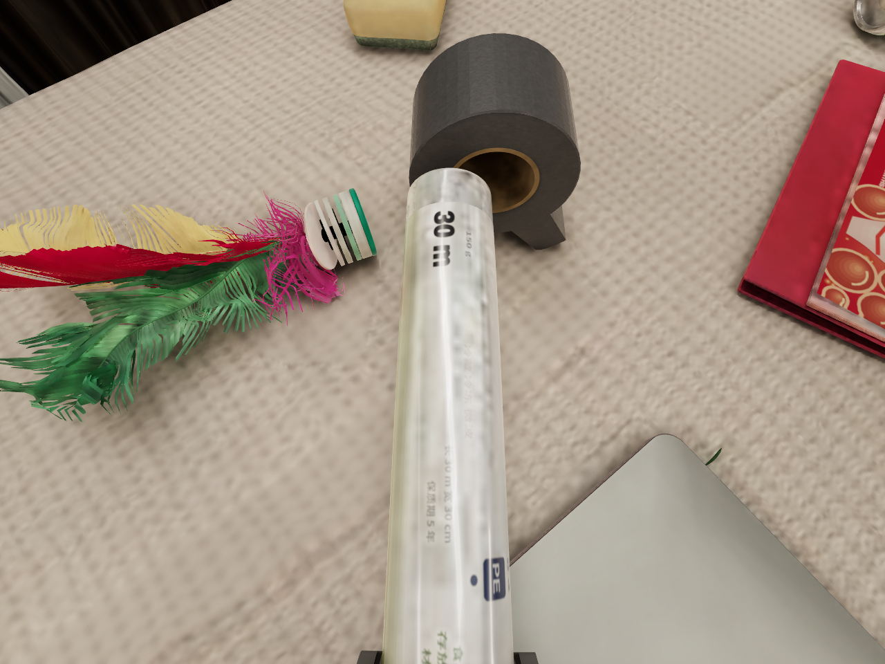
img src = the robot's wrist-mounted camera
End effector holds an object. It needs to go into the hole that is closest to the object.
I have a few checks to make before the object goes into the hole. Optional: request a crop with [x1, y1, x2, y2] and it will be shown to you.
[180, 0, 730, 550]
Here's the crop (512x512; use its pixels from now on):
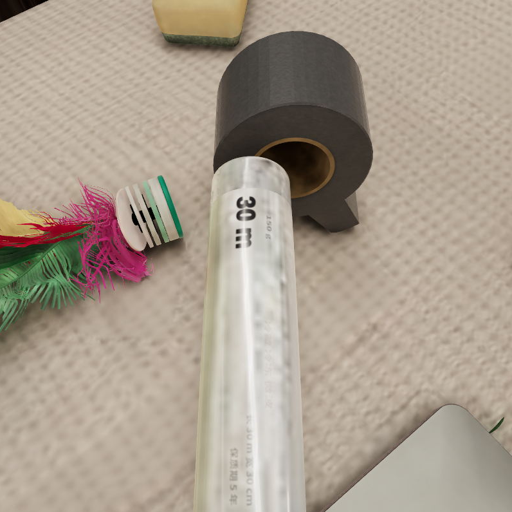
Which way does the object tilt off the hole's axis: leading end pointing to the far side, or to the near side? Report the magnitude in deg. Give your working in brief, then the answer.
If it were straight, the object would be seen about 49° from end-on
It's seen about 50° from end-on
Its tail end leans 50 - 49 = 1° to the far side, so its leading end points to the near side
=> near side, 1°
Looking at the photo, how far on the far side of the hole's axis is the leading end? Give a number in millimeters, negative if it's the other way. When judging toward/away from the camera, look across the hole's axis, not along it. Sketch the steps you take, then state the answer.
Leading end at (250, 182), hole at (291, 170)
Gap along the axis ≈ 14.9 mm
Pushed straight in, it lands at (251, 158)
Its miss has a component of 14.1 px to the near side
Scale that way ≈ 1.44 px/mm
Offset = 14.1 / 1.44 = 9.8 mm
=> -9.8
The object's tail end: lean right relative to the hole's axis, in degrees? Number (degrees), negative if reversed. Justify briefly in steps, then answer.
Leading end at (250, 182)
50 mm back along its center line: (250, 275)
If it were straight, that would be at (250, 275)
The difference has a component of 0.2 px right
At about 2.32 px/mm, that's 0.2 / 2.32 = 0.1 mm
Its tail end leans asin(0.1 / 50) = 0° that way
=> 0
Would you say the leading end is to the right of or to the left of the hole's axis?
left
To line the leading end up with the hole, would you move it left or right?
right
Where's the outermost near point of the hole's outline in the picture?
(292, 141)
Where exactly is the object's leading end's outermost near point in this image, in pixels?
(248, 154)
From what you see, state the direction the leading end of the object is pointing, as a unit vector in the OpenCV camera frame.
[0.01, -0.92, 0.38]
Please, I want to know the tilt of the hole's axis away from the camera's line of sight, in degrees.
48°
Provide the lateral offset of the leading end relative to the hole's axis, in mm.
22.4 mm
